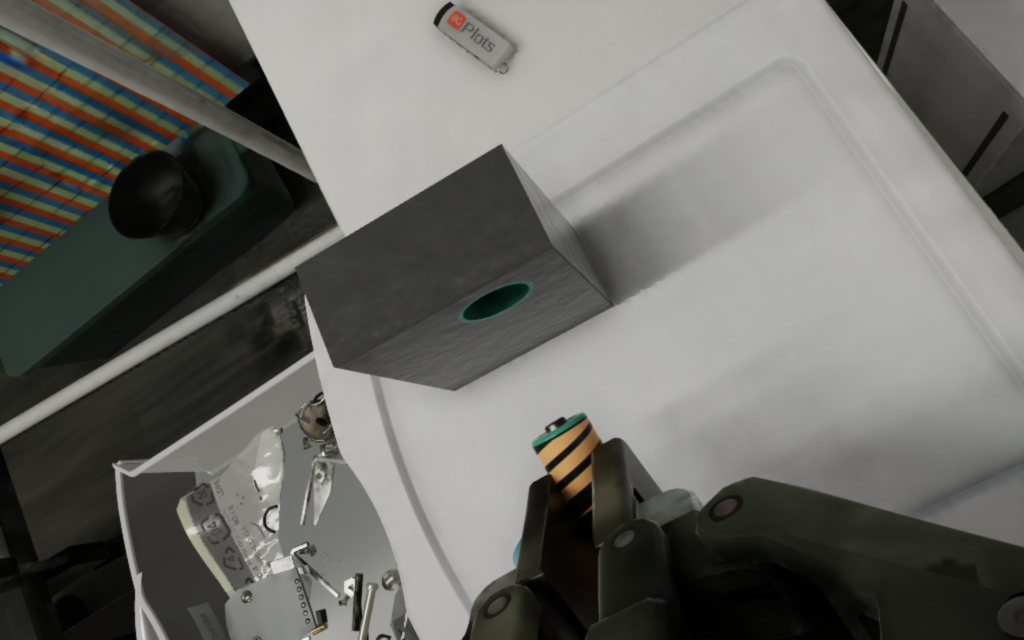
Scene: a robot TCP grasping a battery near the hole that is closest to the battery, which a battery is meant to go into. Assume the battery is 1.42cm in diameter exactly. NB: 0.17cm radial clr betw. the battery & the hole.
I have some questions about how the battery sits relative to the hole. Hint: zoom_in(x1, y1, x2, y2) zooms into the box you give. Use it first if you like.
zoom_in(320, 150, 670, 500)
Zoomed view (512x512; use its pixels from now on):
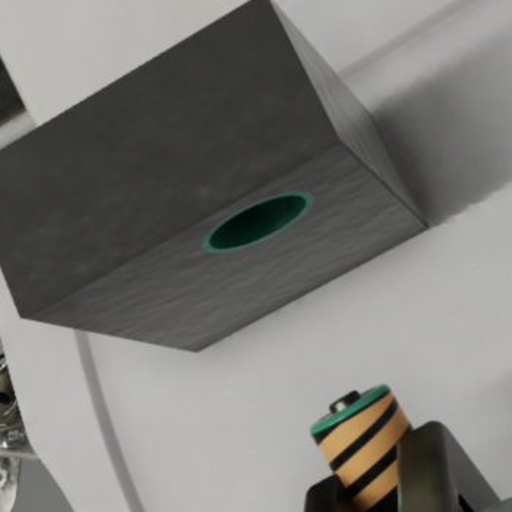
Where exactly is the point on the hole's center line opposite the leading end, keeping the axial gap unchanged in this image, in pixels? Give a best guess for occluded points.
(342, 402)
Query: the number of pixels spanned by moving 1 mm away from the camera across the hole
1.8
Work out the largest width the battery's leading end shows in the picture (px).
87 px
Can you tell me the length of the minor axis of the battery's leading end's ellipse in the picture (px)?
5 px
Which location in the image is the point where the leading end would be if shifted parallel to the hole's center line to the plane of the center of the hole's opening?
(256, 213)
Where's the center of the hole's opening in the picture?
(257, 222)
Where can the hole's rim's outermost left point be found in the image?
(210, 245)
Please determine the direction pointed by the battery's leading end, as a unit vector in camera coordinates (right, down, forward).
[-0.51, -0.86, 0.08]
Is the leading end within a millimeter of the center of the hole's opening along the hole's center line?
no
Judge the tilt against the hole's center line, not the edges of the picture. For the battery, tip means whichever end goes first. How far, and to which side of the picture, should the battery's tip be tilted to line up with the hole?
5.6° to the right
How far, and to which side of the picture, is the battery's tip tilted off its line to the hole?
5.6° to the left
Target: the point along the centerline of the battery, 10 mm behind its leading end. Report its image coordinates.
(375, 454)
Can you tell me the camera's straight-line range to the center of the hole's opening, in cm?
19.1 cm
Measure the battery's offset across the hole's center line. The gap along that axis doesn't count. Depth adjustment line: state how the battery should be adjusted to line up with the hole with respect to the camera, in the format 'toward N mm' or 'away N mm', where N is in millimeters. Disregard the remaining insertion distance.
away 4.7 mm
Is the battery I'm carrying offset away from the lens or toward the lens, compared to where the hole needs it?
It's offset toward the lens.
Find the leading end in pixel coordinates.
(342, 397)
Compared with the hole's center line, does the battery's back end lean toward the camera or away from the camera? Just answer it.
away
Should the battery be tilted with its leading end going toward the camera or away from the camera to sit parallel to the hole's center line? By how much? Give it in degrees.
away, 11.7 degrees
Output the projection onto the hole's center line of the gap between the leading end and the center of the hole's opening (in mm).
33.0 mm
